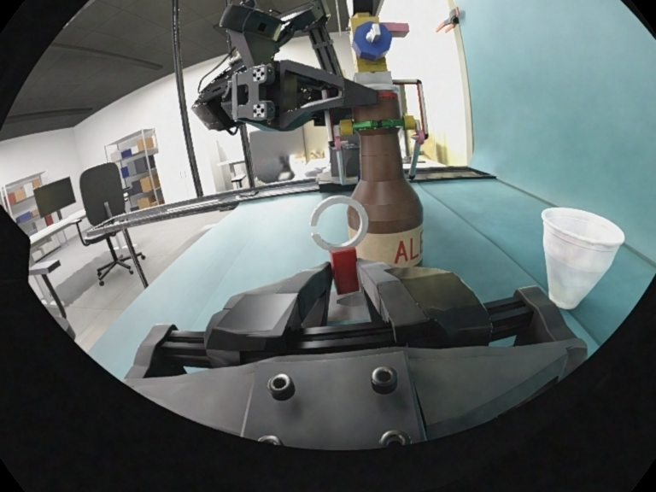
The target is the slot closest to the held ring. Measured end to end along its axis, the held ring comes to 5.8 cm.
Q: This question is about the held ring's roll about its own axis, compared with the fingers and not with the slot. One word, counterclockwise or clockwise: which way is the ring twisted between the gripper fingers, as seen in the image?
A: counterclockwise
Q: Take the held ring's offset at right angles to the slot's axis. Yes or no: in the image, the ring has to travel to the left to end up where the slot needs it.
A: No
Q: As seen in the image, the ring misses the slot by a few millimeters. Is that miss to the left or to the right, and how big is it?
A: To the left, 8 mm
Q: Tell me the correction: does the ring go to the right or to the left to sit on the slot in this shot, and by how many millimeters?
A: To the right, 8 millimeters
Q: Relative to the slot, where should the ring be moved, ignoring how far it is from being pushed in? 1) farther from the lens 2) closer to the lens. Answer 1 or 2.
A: 2
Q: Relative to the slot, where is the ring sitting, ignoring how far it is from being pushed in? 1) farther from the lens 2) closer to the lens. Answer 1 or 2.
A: 1
